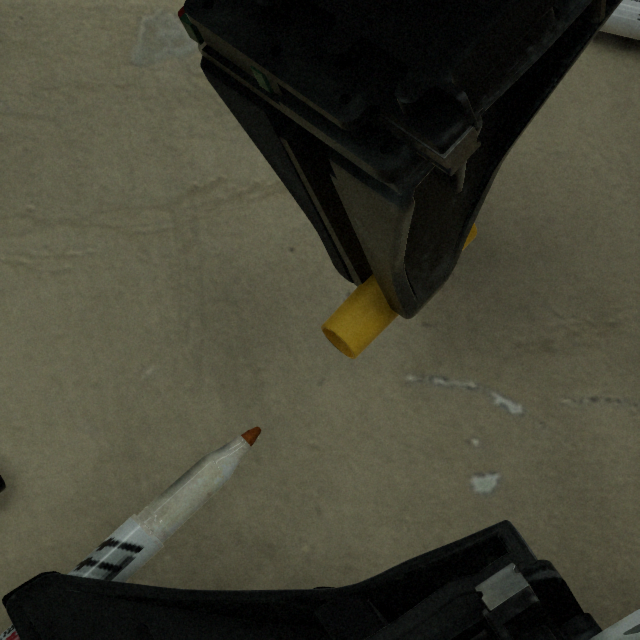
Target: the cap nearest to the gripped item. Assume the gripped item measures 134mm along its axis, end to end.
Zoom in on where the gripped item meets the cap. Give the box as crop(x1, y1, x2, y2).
crop(140, 300, 390, 550)
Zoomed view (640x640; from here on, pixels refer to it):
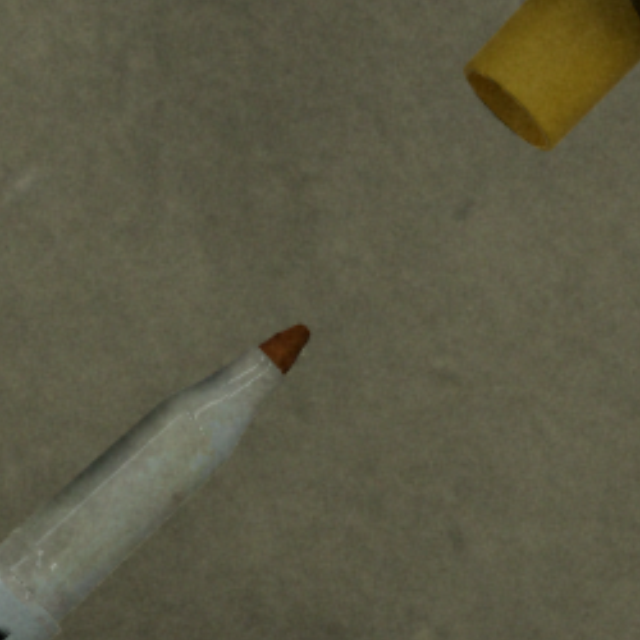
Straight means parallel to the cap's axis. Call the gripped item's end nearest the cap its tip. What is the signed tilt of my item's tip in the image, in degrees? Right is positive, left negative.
4°
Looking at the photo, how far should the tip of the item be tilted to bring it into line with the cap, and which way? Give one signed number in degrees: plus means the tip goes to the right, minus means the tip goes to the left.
-4°
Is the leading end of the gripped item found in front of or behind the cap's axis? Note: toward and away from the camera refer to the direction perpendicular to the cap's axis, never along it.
in front
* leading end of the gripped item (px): (307, 327)
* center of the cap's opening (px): (507, 109)
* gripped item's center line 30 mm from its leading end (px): (55, 559)
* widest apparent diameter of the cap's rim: 105 px
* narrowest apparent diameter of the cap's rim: 23 px
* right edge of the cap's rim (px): (545, 145)
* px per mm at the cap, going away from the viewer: 2.4
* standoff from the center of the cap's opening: 27.1 mm
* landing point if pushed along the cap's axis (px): (516, 109)
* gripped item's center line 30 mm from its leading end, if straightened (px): (71, 574)
